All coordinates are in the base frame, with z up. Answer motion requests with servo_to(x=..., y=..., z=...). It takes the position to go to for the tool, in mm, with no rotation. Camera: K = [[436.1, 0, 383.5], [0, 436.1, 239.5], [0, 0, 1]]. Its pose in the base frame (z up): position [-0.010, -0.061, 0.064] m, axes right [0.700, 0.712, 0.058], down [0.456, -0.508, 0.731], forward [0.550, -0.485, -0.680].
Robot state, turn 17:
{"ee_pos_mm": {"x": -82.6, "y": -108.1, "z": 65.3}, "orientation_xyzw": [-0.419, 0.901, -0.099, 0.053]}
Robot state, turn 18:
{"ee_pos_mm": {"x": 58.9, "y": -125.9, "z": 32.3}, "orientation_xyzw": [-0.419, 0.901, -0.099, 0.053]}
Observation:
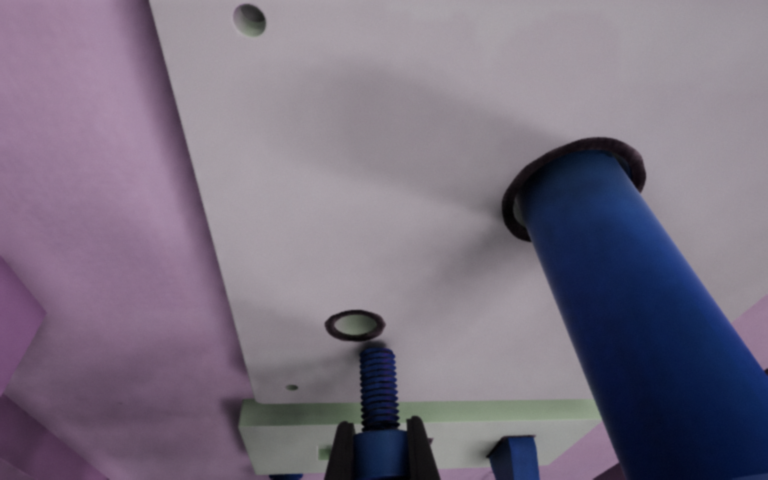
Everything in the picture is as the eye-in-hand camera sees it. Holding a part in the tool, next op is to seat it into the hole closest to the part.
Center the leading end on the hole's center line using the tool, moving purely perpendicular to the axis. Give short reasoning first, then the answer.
Now at {"x": 58.9, "y": -125.9, "z": 32.3}
Move by {"x": -9.4, "y": 3.1, "z": 0.0}
x: 58.9 - 9.4 = 49.5
y: -125.9 + 3.1 = -122.8
z: 32.3 + 0.0 = 32.3
Answer: servo_to(x=49.5, y=-122.8, z=32.3)

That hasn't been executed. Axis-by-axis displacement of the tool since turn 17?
{"x": 141.5, "y": -17.8, "z": -33.0}
